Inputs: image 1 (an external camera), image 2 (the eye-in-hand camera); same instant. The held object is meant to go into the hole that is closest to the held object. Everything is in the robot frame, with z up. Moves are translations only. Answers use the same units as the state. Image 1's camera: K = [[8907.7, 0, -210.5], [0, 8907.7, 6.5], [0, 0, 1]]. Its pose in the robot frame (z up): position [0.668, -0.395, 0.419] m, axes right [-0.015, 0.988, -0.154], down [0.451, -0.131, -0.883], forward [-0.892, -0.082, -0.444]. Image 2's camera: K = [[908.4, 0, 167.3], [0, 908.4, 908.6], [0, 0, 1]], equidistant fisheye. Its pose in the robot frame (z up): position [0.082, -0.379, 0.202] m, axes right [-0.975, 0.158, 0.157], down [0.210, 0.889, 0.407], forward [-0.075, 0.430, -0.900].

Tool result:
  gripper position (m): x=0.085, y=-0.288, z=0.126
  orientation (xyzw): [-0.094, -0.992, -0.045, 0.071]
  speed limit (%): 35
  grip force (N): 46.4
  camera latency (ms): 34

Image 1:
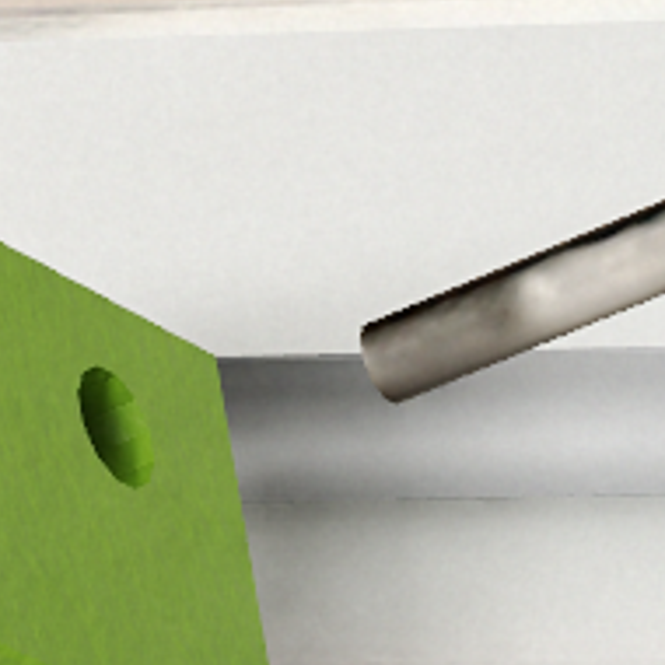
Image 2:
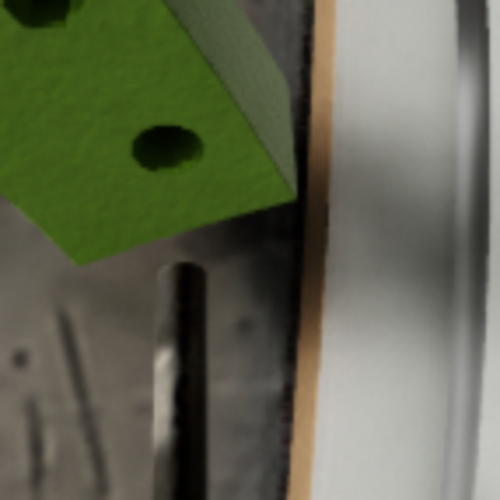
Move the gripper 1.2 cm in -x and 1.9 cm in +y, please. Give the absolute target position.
x=0.073, y=-0.269, z=0.126
